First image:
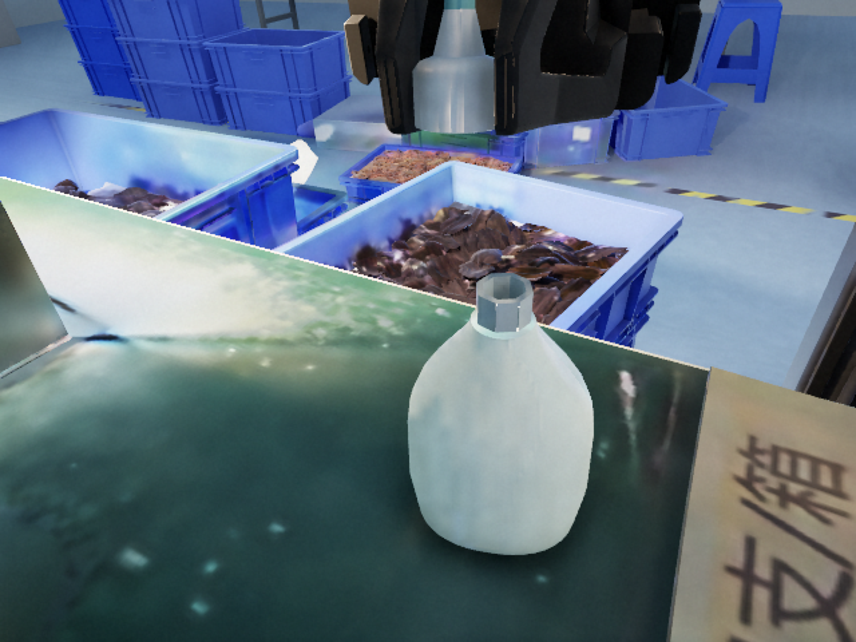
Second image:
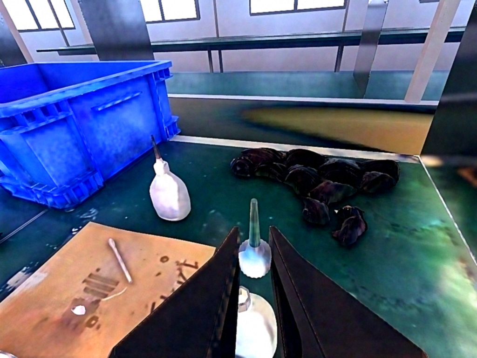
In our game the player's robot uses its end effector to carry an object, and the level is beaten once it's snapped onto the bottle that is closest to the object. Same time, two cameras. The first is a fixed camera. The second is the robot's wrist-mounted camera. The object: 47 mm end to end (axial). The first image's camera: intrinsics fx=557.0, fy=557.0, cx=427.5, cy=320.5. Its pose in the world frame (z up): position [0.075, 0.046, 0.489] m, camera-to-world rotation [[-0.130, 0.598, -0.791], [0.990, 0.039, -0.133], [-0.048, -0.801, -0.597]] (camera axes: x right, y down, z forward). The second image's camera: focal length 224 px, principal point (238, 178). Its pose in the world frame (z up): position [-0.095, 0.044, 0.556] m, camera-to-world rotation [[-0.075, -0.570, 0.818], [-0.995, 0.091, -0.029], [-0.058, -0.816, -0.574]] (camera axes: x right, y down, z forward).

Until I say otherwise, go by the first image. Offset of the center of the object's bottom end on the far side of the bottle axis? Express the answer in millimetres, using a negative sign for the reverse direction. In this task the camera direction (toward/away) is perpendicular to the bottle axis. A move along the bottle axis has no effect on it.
1.9
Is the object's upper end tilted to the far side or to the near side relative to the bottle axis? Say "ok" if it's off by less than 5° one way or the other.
far side
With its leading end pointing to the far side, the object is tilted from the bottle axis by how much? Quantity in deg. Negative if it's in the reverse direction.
-8
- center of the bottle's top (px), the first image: (504, 287)
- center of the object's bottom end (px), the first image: (458, 126)
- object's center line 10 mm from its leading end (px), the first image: (459, 65)
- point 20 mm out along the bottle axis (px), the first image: (507, 199)
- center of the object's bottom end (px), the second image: (255, 262)
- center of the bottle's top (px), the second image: (239, 295)
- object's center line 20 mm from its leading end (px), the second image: (254, 240)
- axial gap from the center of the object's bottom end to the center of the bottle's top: 33.6 mm
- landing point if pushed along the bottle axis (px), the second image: (255, 296)
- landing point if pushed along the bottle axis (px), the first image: (461, 282)
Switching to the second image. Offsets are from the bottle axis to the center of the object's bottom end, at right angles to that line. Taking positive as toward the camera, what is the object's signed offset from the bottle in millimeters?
+1.1 mm
